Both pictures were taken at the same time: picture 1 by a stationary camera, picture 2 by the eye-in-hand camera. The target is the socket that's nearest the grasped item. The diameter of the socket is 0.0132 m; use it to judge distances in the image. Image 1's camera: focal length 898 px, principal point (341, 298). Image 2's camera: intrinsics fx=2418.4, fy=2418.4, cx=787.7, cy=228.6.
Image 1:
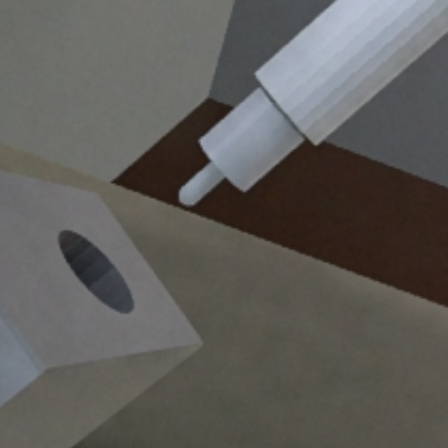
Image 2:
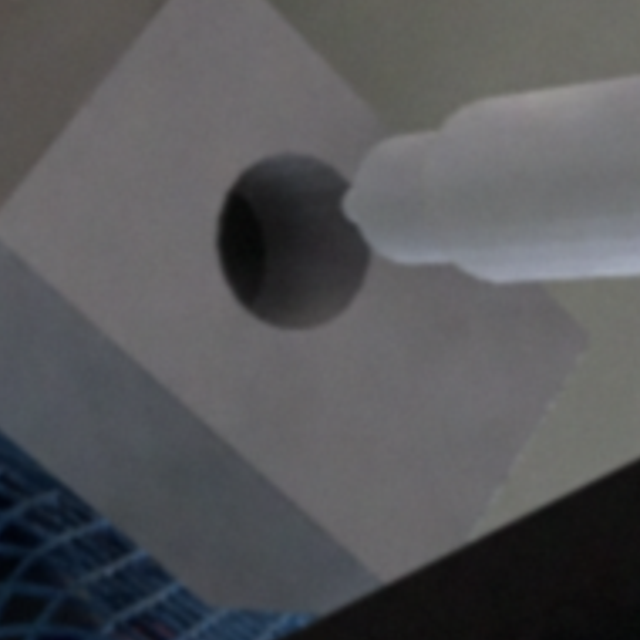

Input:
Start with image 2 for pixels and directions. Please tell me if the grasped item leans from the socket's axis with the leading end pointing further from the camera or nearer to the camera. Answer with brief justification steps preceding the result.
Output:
Leading end at (350, 205)
20 mm back along its center line: (517, 188)
If it were straight, that would be at (527, 180)
The difference has a component of 10.3 px nearer to the camera
At about 12.44 px/mm, that's 10.3 / 12.44 = 0.8 mm
Its tail end leans asin(0.8 / 20) = 2° that way, so its leading end points further from the camera
=> Further
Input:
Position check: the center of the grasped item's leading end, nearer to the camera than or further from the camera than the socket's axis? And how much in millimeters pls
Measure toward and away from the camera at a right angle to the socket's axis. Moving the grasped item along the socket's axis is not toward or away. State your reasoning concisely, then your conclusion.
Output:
Image 2: leading end at (350, 205), socket at (295, 241)
Image 1: leading end at (181, 202), socket at (97, 271)
Let g be the gap along the axis, d the offset away from image 2's camera, and s the offset downward in image 2
s ≈ -2.0 mm
In image 2 it looks 4.1 mm out along the axis: 0.54 g + 0.84 d + 0.01 s = 4.1
In image 1 it looks 13.8 mm out along the axis: 0.94 g - 0.29 d - 0.17 s = 13.8
Solving: g = 13.2 mm, d = -3.6 mm
=> 3.6 mm nearer
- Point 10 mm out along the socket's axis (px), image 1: (156, 223)
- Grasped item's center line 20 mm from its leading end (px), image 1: (298, 99)
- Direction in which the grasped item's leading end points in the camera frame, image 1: [-0.76, 0.63, 0.14]
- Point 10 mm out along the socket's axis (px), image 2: (371, 231)
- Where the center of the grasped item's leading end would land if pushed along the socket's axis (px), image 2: (249, 220)
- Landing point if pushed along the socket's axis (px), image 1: (104, 264)
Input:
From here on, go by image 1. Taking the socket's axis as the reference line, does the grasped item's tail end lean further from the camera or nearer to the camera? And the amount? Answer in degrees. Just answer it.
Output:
1 degree further
